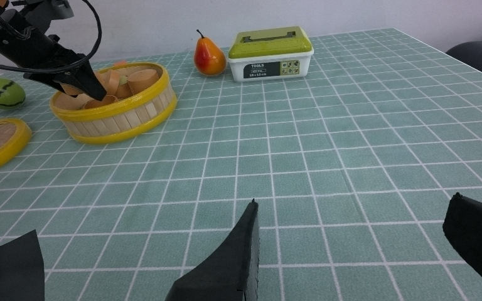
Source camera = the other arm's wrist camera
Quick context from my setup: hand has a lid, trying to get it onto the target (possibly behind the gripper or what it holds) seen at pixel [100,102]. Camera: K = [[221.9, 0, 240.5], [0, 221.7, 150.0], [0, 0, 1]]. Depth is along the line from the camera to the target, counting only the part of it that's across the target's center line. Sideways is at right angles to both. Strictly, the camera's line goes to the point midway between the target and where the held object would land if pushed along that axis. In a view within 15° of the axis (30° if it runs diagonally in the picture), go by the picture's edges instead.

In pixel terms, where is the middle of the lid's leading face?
(85, 87)
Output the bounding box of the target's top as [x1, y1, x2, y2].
[83, 95, 116, 111]
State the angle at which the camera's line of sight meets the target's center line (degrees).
70 degrees
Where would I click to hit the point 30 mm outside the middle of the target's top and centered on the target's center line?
(91, 87)
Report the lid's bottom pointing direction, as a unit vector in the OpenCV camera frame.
[0.11, 0.77, 0.63]
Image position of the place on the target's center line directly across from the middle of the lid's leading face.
(89, 85)
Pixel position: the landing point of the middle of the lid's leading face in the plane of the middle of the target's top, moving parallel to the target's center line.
(96, 104)
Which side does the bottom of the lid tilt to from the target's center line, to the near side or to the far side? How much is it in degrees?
Near side, 1 degree
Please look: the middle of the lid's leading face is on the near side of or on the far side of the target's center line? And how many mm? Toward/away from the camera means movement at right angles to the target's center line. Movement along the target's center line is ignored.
Unclear from this view: somewhere between 6 mm to the near side and 14 mm to the far side. A closer look or another angle would help.
